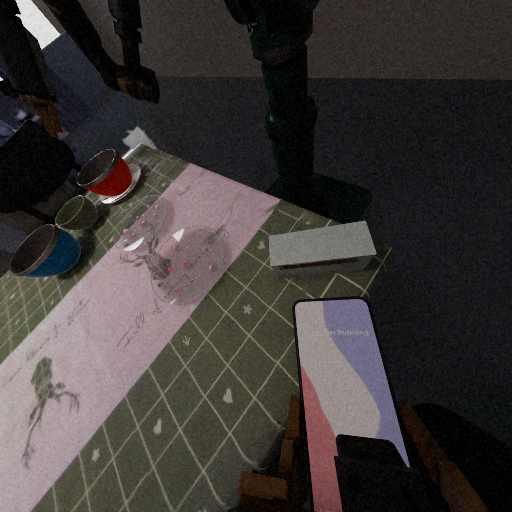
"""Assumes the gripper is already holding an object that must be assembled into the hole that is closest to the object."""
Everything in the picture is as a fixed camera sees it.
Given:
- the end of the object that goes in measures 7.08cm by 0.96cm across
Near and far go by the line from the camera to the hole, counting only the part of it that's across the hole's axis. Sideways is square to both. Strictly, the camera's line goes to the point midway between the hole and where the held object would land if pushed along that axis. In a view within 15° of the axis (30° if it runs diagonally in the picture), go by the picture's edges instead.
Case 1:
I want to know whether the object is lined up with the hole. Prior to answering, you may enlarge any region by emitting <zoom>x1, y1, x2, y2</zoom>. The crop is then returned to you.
<zoom>200, 240, 470, 510</zoom>
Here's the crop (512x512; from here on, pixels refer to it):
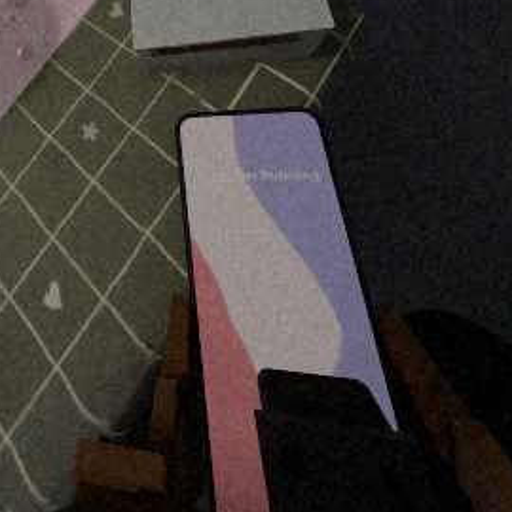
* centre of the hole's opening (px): (220, 46)
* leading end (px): (241, 110)
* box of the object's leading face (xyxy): [182, 105, 305, 114]
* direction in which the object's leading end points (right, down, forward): [-0.01, -0.92, 0.40]
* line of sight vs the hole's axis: 70.3°
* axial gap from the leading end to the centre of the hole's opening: 40 mm
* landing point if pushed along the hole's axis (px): (228, 39)
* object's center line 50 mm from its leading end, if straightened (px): (260, 219)

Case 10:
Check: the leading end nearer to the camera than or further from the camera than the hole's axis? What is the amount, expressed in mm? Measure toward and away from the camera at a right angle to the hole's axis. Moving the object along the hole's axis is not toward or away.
Can't tell exactly from this view: probably between 20 mm nearer and 6 mm nearer. A closer look or another angle would help.

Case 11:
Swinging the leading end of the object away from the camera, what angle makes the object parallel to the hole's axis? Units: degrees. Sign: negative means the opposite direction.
0.2

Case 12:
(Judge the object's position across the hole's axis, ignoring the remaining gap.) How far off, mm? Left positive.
-5 mm

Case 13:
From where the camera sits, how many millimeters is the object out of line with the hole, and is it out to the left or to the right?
5 mm, to the right
